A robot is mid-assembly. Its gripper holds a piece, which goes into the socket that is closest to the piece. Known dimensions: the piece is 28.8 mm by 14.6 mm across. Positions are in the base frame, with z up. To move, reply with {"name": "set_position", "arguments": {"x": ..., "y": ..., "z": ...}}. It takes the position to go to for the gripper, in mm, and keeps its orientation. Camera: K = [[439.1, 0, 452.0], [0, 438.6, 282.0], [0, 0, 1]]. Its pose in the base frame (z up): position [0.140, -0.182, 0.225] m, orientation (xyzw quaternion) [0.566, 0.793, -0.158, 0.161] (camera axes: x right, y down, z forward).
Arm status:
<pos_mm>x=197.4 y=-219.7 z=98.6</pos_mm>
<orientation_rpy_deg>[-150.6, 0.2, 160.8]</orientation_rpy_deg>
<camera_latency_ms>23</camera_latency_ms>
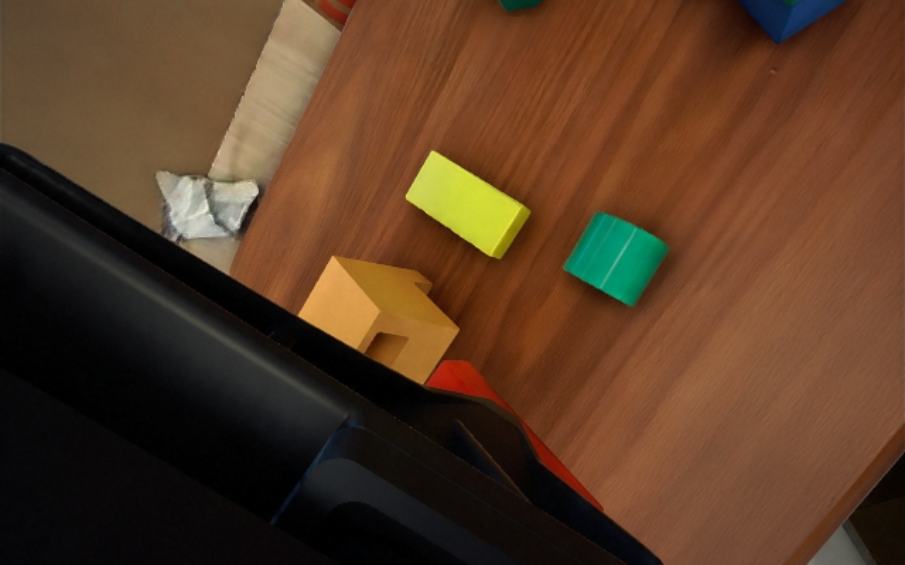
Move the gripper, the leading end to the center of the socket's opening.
{"name": "set_position", "arguments": {"x": 203.0, "y": -251.1, "z": 88.7}}
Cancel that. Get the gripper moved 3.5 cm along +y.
{"name": "set_position", "arguments": {"x": 197.4, "y": -184.7, "z": 98.6}}
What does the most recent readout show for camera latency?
23 ms
